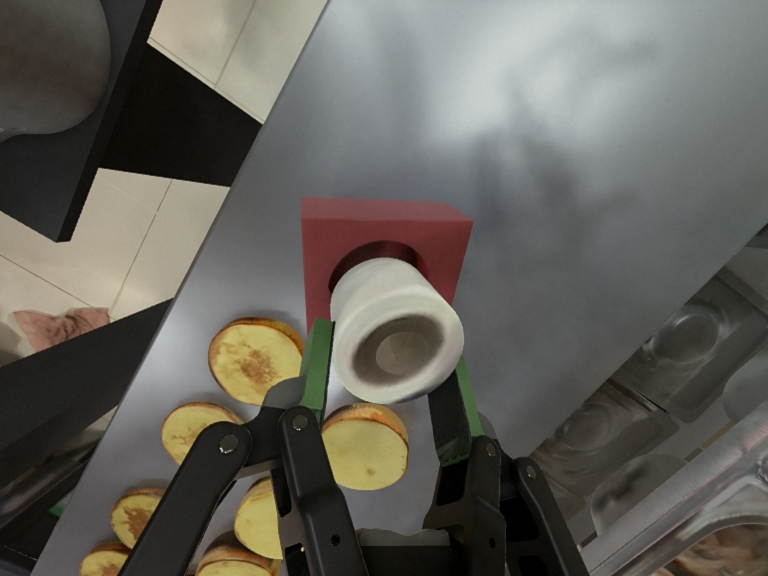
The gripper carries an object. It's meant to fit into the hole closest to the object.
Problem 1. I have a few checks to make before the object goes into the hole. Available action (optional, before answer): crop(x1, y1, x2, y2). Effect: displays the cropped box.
crop(240, 180, 470, 410)
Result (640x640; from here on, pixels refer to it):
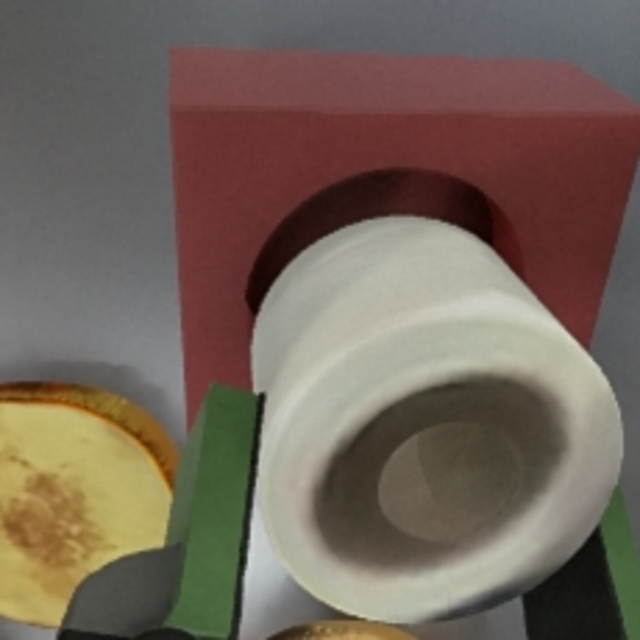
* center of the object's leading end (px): (393, 348)
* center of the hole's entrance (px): (390, 302)
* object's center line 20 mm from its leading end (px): (413, 397)
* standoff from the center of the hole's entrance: 9 mm
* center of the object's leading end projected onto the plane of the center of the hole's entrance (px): (383, 326)
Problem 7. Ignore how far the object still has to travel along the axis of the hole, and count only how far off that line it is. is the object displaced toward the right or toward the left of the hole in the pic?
toward the left
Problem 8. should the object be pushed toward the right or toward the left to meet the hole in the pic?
toward the right
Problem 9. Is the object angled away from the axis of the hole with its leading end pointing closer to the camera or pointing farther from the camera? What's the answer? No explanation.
farther
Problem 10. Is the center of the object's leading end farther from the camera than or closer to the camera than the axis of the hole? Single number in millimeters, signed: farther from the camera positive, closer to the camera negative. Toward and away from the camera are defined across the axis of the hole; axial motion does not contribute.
+5
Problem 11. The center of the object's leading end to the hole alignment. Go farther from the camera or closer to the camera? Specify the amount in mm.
5 mm closer
